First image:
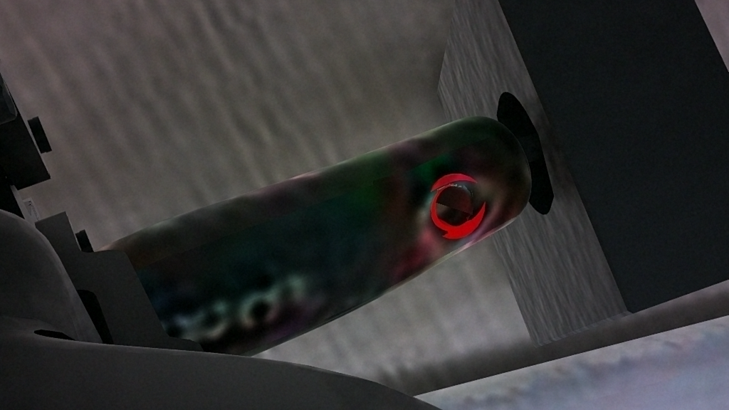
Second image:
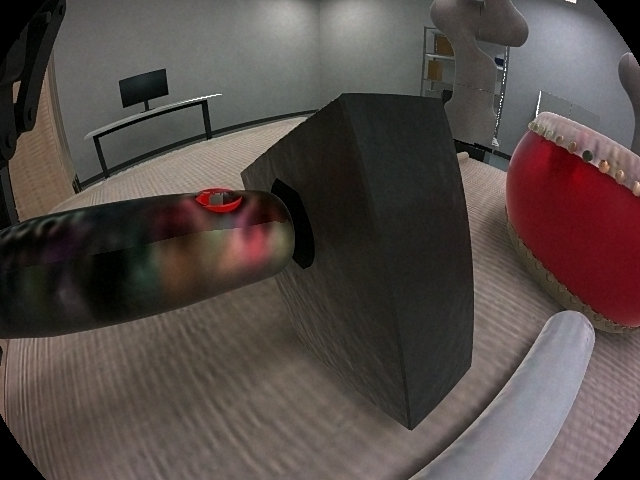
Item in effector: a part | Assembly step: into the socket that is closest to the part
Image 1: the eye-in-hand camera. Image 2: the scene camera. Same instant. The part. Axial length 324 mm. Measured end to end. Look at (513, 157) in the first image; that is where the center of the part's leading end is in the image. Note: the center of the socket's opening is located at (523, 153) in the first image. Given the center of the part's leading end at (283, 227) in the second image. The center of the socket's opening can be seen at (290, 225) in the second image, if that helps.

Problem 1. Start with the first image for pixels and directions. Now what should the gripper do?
Tilt the part's rear end 5.5° toward the top of the picture and 9.3° to the far side, pivoting on its leading end. Then guide it straight in.
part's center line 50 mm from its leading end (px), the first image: (306, 252)
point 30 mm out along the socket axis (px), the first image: (394, 196)
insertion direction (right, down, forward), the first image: [0.95, -0.32, 0.07]
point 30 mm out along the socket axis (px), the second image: (200, 259)
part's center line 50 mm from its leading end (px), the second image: (120, 268)
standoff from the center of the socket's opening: 2.5 mm
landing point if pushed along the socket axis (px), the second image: (290, 224)
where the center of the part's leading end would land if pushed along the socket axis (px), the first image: (523, 153)
